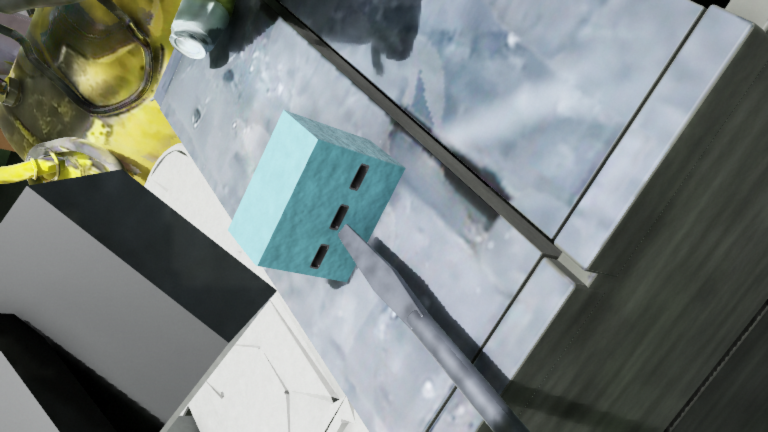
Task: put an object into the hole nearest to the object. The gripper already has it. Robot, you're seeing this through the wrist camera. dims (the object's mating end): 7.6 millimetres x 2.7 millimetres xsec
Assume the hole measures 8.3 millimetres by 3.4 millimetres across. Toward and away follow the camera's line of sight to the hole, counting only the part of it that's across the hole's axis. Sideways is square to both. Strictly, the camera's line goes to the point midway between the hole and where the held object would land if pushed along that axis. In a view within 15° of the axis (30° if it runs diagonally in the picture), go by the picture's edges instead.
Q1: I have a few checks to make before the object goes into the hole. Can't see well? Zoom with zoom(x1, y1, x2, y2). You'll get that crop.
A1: zoom(300, 170, 400, 270)
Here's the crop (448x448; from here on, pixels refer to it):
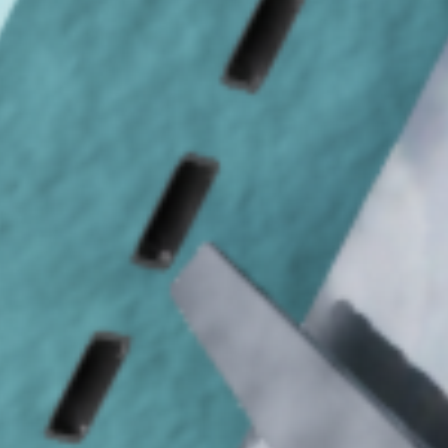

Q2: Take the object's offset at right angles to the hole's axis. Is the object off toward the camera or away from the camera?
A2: away from the camera
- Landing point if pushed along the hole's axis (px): [170, 247]
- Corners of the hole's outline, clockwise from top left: [182, 159], [217, 168], [169, 264], [133, 256]
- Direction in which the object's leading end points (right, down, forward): [-0.48, -0.51, 0.71]
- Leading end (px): [189, 266]
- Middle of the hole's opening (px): [175, 212]
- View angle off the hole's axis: 42°
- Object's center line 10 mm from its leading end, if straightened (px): [256, 332]

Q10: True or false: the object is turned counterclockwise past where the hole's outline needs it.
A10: False

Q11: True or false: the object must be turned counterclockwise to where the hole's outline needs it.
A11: True
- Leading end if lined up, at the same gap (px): [194, 230]

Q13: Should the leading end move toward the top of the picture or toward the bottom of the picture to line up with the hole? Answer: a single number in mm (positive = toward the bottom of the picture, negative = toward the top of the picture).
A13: -2
